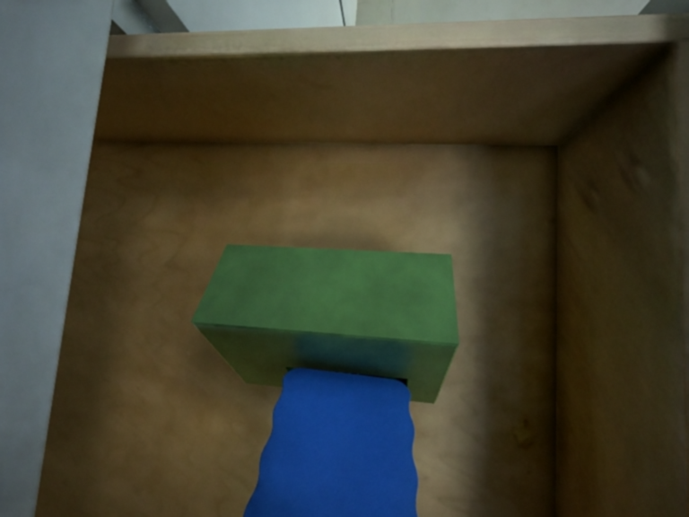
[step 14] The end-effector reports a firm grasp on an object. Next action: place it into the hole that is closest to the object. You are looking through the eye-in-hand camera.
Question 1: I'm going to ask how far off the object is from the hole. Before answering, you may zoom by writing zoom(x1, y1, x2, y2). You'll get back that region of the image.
zoom(280, 277, 520, 517)
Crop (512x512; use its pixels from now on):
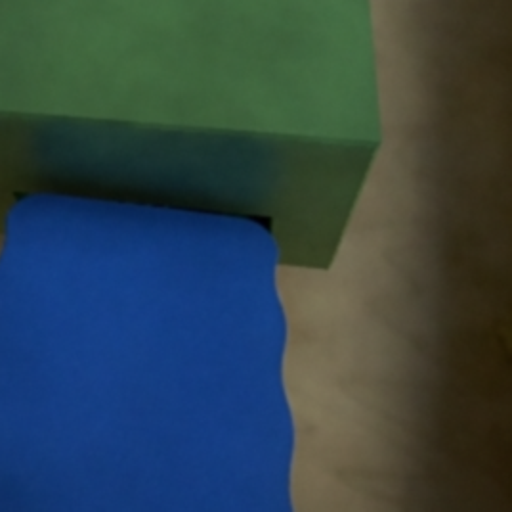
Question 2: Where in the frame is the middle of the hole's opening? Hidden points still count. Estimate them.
[144, 224]
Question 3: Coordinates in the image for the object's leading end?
[142, 237]
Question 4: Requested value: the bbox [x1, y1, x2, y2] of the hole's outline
[11, 191, 276, 255]
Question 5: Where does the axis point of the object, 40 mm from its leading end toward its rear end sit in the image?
[118, 458]
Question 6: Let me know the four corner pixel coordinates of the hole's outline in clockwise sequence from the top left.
[11, 191], [276, 217], [269, 255], [33, 230]
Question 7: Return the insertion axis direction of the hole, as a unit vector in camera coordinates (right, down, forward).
[0.13, -0.77, 0.62]
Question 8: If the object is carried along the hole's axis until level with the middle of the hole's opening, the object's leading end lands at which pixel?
[145, 214]
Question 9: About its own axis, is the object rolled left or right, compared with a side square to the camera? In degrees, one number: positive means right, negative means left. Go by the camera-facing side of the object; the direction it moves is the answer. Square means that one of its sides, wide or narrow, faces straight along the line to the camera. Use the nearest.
+1
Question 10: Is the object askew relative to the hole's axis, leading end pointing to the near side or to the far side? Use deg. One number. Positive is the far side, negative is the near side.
+18
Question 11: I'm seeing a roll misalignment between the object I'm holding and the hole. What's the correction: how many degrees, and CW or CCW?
7° CCW
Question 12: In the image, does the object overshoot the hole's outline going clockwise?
Yes.
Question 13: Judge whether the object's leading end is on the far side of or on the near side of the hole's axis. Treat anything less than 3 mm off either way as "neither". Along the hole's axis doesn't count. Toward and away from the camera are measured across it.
Near side
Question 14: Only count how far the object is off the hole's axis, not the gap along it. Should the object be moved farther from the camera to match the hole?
Yes
